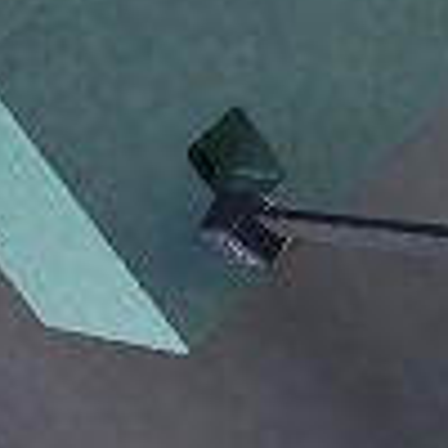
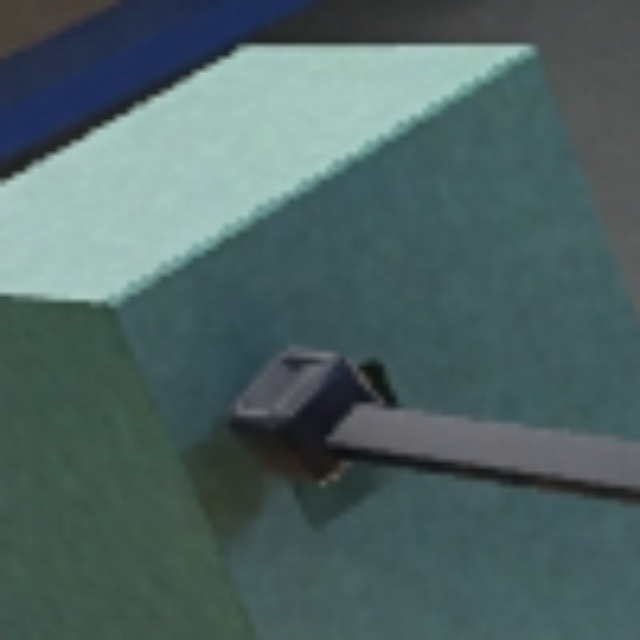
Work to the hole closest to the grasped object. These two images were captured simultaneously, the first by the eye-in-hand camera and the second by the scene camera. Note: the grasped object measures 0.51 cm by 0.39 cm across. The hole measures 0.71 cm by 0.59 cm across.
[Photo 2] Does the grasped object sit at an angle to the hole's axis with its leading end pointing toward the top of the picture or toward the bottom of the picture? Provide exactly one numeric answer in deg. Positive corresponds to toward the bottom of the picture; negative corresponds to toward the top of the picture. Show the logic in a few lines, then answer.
Leading end at (273, 410)
20 mm back along its center line: (531, 446)
If it were straight, that would be at (536, 440)
The difference has a component of 6.2 px toward the bottom of the picture
At about 23.37 px/mm, that's 6.2 / 23.37 = 0.3 mm
Its tail end leans asin(0.3 / 20) = 1° that way, so its leading end points toward the top of the picture
So: -1
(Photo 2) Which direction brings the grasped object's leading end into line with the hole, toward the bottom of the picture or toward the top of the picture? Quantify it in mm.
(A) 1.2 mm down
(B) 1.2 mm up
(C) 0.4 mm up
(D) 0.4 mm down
A
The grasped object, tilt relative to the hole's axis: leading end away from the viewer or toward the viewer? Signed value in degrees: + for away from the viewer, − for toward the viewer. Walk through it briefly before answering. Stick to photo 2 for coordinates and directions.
If it were straight, the grasped object would be seen about 34° from end-on
It's seen about 33° from end-on
Its tail end leans 34 - 33 = 1° toward the viewer, so its leading end points away from the viewer
So: +1
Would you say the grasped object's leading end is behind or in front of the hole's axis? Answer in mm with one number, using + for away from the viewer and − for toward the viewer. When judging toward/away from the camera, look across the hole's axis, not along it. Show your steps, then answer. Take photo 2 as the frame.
Photo 2: leading end at (273, 410), hole at (344, 443)
Photo 1: leading end at (229, 225), hole at (236, 163)
Let g be the gap along the axis, d the offset away from photo 2's camera, and s the offset downward in photo 2
s ≈ -1.2 mm
In photo 2 it looks -3.4 mm out along the axis: 0.58 g + 0.82 d = -3.4
In photo 1 it looks 4.6 mm across the axis (down is positive): -0.99 d - 0.14 s = 4.6
Solving: g = 0.5 mm, d = -4.5 mm
So: -4.5
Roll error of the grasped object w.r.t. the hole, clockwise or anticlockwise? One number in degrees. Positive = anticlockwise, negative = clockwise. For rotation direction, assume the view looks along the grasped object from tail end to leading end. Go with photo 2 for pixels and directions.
+16
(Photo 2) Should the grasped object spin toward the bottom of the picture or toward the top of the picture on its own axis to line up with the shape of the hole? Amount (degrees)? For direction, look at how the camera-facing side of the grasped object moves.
16° up
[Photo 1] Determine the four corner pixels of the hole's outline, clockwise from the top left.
(183, 152), (237, 102), (289, 174), (236, 225)
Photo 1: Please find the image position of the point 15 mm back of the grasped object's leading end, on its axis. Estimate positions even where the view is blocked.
(332, 237)
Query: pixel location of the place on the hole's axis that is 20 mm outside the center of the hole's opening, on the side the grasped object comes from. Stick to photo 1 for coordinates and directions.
(374, 171)
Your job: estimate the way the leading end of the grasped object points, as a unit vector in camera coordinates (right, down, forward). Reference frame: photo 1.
[-0.56, 0.02, 0.83]
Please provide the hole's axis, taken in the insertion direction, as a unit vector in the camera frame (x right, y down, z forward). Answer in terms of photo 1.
[-0.55, 0.03, 0.83]
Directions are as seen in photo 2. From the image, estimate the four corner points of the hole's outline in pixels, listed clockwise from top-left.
(264, 426), (377, 354), (421, 461), (311, 534)
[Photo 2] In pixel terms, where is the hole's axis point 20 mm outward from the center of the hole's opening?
(608, 476)
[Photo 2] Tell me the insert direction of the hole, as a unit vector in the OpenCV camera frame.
[-0.68, -0.06, 0.73]
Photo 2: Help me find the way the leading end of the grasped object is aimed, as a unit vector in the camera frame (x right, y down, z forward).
[-0.67, -0.07, 0.74]
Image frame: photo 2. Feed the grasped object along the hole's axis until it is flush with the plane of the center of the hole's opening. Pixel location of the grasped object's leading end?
(268, 409)
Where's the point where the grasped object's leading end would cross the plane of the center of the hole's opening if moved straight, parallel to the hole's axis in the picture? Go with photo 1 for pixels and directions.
(226, 225)
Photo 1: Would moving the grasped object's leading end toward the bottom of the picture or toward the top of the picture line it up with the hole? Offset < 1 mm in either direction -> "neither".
up
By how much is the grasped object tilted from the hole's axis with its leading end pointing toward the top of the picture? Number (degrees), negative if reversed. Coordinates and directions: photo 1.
+1
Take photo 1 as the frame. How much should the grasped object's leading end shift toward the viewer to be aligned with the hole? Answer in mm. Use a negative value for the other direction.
-0.4
